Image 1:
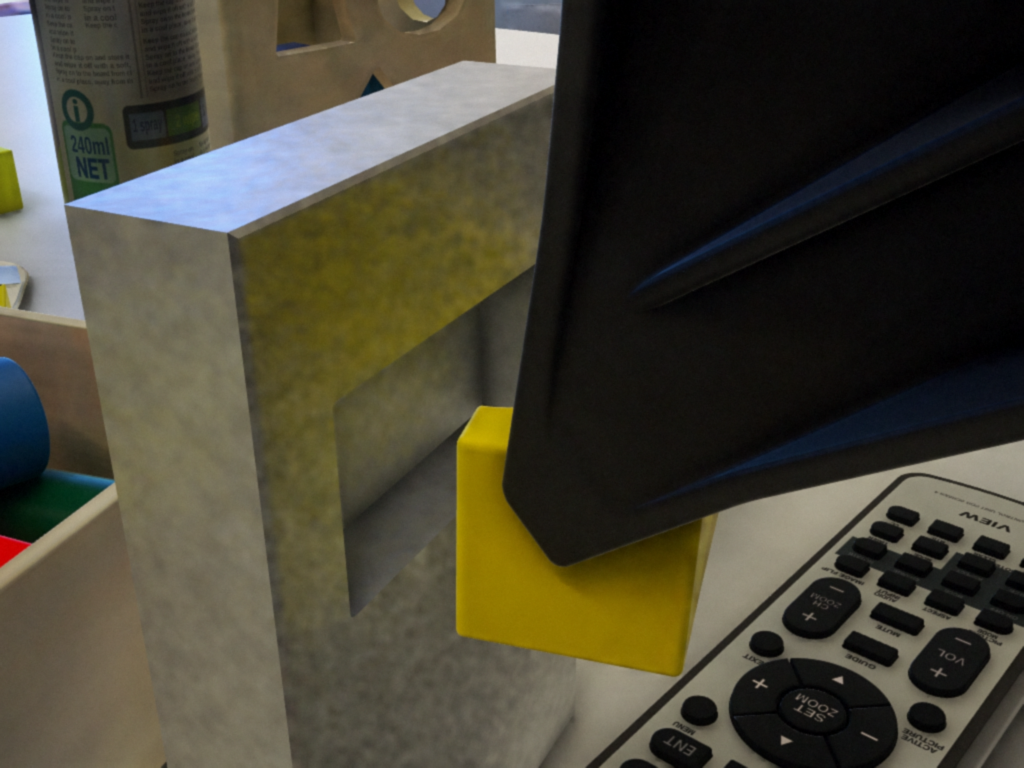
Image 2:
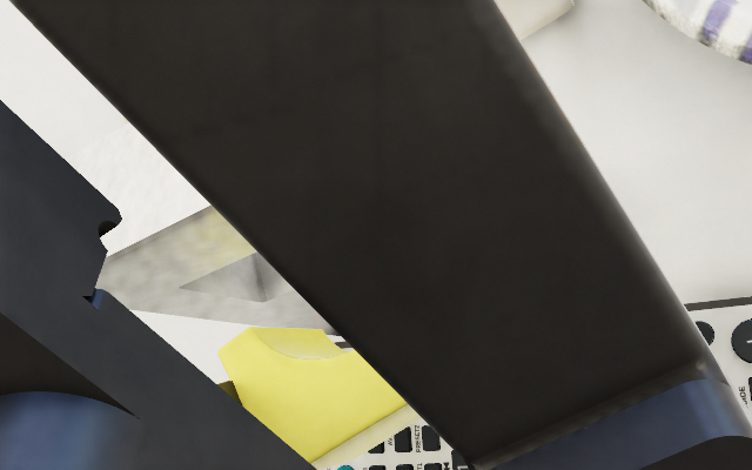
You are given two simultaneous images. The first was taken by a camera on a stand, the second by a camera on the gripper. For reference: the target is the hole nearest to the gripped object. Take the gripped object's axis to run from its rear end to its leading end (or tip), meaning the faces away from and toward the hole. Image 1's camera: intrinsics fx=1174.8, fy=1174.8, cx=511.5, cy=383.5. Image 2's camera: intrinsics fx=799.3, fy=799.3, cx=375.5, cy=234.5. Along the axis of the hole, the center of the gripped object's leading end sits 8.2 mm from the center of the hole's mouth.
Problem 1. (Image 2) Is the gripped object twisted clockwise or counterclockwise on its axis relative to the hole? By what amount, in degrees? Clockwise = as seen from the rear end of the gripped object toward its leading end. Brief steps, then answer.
Across its leading end, its midline runs from (255, 349) to (473, 200)
Matched to the hole, that would run from (253, 349) to (474, 200)
So it's rolled about 1° counterclockwise
So: counterclockwise, 1°
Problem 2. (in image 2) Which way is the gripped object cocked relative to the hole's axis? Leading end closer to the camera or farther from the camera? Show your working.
Leading end at (358, 278)
10 mm back along its center line: (380, 320)
If it were straight, that would be at (371, 323)
The difference has a component of 0.4 px closer to the camera
At about 1.04 px/mm, that's 0.4 / 1.04 = 0.4 mm
Its rear end leans asin(0.4 / 10) = 2° that way, so its leading end points farther from the camera
So: farther
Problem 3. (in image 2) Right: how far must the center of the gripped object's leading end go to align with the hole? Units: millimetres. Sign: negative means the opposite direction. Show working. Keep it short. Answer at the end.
Leading end at (358, 278), hole at (338, 245)
Gap along the axis ≈ 8.2 mm
Pushed straight in, it lands at (348, 242)
Its miss has a component of 10.7 px right
Scale that way ≈ 4.73 px/mm
Offset = 10.7 / 4.73 = 2.3 mm
So: -2.3
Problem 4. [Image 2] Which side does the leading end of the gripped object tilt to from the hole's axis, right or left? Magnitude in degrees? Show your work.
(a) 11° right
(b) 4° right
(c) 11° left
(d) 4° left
Leading end at (358, 278)
10 mm back along its center line: (380, 320)
If it were straight, that would be at (371, 323)
The difference has a component of 9.3 px right
At about 4.88 px/mm, that's 9.3 / 4.88 = 1.9 mm
Its rear end leans asin(1.9 / 10) = 11° that way, so its leading end points left
So: c
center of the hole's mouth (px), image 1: (461, 415)
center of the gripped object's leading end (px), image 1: (517, 429)
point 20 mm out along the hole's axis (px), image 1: (587, 443)
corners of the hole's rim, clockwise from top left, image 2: (177, 288), (438, 167), (492, 204), (262, 302)
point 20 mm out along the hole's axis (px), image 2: (363, 334)
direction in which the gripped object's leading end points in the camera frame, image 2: [-0.45, -0.83, 0.33]
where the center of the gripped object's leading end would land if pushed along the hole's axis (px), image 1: (467, 417)
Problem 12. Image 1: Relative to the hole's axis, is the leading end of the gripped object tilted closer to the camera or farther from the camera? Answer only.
closer
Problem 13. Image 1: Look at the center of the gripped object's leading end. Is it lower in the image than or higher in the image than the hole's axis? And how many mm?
lower, 0.2 mm
